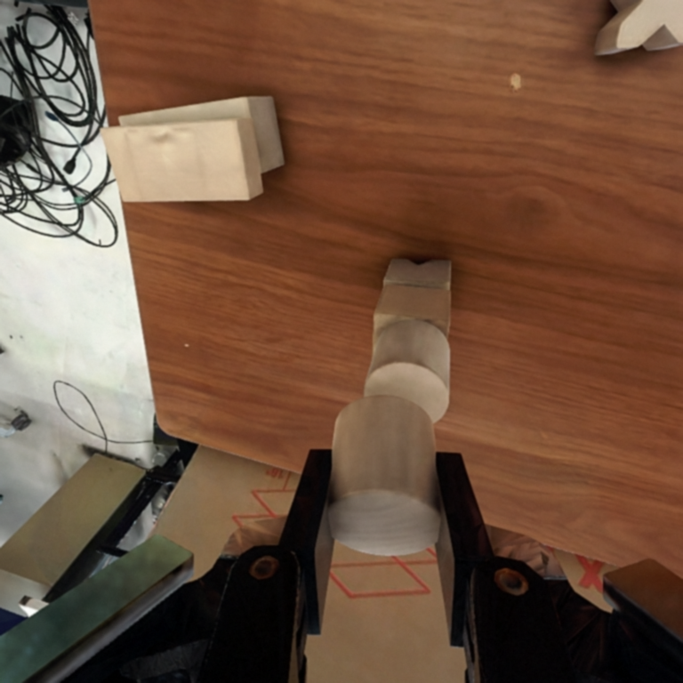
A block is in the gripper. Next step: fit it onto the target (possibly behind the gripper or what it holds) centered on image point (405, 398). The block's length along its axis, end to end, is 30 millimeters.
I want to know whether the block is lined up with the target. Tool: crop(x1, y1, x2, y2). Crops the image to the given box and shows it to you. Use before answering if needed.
crop(260, 300, 560, 600)
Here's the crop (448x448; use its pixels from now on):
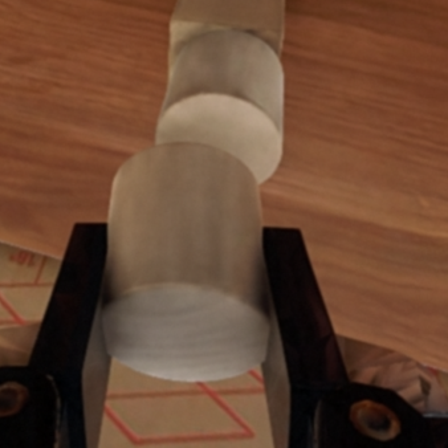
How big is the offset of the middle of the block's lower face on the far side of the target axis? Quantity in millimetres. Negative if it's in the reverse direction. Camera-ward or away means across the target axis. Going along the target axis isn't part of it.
-3
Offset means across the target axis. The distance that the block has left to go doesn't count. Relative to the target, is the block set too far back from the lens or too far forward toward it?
Too far forward toward the lens, 3 mm.
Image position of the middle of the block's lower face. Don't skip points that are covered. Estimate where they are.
(185, 193)
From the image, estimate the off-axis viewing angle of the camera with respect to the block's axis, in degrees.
49
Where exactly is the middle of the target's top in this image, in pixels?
(216, 146)
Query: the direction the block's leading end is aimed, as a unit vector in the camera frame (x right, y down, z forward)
[0.09, -0.60, 0.80]
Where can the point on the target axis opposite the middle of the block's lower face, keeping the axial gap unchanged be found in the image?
(206, 209)
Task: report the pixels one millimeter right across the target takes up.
4.5
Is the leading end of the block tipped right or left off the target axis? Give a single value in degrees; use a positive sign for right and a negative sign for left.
-9
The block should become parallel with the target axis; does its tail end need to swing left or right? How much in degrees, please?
9 degrees left
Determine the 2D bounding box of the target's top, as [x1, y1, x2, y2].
[154, 94, 282, 194]
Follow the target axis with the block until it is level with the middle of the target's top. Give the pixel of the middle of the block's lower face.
(198, 131)
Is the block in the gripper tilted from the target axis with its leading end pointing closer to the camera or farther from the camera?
closer
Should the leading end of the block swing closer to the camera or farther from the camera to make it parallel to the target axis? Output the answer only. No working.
farther
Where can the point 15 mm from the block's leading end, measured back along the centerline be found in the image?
(184, 258)
